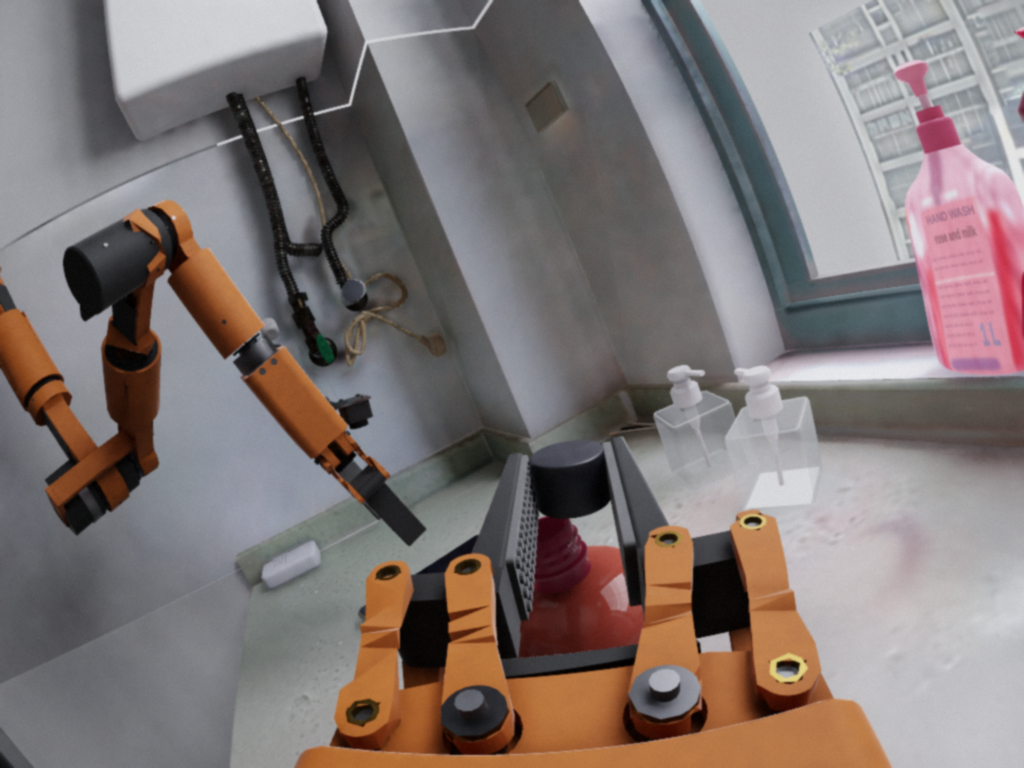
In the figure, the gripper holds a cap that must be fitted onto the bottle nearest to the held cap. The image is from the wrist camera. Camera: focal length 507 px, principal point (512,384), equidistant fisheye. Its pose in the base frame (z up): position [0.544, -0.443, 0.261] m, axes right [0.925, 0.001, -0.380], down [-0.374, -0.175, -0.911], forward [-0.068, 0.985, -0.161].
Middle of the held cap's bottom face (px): (574,501)
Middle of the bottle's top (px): (542,529)
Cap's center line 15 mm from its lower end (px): (568,462)
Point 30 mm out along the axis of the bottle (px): (511,459)
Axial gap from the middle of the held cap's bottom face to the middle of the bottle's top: 9 mm
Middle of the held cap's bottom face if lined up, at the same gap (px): (532,509)
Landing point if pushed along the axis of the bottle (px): (583,523)
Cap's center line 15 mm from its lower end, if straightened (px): (559,464)

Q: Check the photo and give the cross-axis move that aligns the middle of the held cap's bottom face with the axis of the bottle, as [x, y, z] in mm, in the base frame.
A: [-15.3, 7.0, 0.0]

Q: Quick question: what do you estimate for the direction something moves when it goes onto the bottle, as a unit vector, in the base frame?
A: [0.00, 0.00, -1.00]

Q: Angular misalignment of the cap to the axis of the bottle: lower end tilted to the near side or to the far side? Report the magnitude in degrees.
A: Far side, 1°

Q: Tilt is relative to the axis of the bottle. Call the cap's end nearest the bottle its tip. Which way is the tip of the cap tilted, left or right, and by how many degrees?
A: Left, 12 degrees

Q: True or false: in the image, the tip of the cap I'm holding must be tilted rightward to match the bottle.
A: True

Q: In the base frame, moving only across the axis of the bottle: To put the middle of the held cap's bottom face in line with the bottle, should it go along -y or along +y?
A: +y

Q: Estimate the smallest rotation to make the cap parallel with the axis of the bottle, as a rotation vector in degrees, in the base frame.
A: [0, -12, 0]

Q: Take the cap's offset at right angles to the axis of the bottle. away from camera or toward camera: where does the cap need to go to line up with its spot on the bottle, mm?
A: away from camera, 8 mm

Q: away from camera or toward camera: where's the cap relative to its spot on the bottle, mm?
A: toward camera, 8 mm
